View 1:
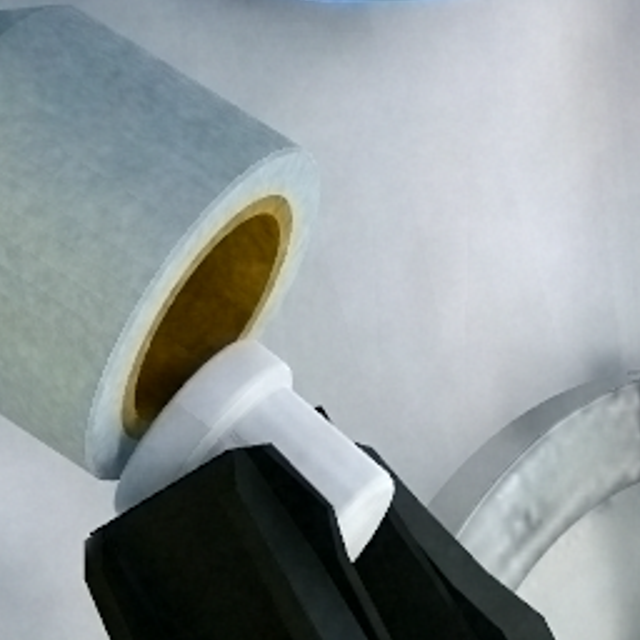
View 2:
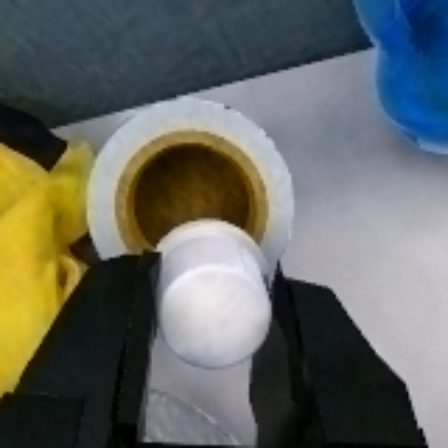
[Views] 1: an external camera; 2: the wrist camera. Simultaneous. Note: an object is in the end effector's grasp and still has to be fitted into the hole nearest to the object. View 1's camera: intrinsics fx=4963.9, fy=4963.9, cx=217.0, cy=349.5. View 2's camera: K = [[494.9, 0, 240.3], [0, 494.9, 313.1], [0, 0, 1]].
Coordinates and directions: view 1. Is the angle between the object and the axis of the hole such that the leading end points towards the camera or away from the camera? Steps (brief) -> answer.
If it were straight, the object would be seen about 72° from end-on
It's seen about 76° from end-on
Its back end leans 76 - 72 = 4° away from the camera, so its leading end points towards the camera
=> Towards

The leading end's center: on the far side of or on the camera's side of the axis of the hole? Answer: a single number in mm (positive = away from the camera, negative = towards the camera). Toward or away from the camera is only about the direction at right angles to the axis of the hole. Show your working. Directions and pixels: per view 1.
Leading end at (183, 425), hole at (207, 317)
Gap along the axis ≈ 1.9 mm
Pushed straight in, it lands at (169, 416)
Its miss has a component of 21.9 px away from the camera
Scale that way ≈ 2.71 px/mm
Offset = 21.9 / 2.71 = 8.1 mm
=> 8.1

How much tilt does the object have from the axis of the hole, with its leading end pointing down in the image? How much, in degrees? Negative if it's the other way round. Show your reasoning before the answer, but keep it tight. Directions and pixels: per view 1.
Leading end at (183, 425)
10 mm back along its center line: (250, 478)
If it were straight, that would be at (253, 471)
The difference has a component of 7.6 px down in the image
At about 8.8 px/mm, that's 7.6 / 8.8 = 0.9 mm
Its back end leans asin(0.9 / 10) = 5° that way, so its leading end points up in the image
=> -5
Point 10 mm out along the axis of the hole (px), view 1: (279, 363)
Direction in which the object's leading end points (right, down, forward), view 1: [-0.76, -0.60, 0.25]
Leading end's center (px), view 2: (207, 277)
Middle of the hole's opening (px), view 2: (192, 211)
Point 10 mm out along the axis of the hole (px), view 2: (193, 215)
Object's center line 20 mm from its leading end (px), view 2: (214, 312)
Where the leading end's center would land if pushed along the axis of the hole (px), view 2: (207, 276)

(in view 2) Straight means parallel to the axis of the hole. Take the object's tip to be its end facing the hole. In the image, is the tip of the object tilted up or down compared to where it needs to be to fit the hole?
up

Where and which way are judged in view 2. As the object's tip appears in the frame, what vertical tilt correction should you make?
Tip tilted down
